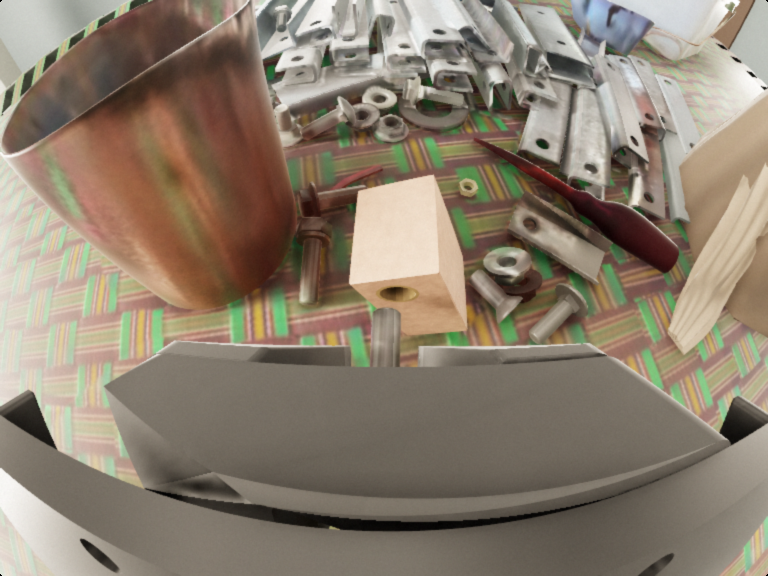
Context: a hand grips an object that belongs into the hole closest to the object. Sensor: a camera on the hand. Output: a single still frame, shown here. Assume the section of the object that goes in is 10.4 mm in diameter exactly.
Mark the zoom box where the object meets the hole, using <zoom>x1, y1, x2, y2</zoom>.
<zoom>340, 280, 460, 400</zoom>
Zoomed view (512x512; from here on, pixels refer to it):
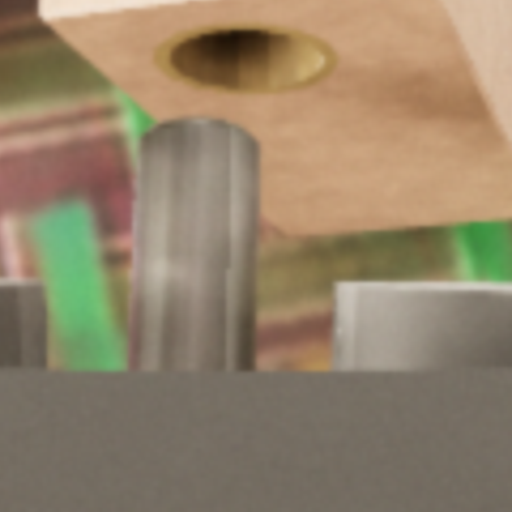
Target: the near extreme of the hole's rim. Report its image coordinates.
[247, 29]
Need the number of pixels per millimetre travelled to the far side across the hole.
4.5
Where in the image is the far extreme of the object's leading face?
[199, 149]
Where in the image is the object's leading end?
[199, 131]
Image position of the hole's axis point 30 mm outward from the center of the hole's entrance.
[236, 411]
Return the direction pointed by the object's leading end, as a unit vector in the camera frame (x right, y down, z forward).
[0.03, -0.93, 0.37]
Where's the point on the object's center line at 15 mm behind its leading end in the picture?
[193, 307]
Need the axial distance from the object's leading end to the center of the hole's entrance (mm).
7 mm
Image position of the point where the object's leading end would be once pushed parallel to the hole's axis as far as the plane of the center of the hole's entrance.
[202, 58]
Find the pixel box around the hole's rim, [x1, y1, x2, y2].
[168, 30, 323, 88]
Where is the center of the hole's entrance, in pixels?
[245, 61]
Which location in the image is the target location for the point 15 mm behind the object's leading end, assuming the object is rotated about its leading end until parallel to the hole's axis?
[192, 306]
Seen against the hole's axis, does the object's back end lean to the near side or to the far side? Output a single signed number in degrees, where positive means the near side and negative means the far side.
-2
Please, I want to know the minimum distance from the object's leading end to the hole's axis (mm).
4 mm
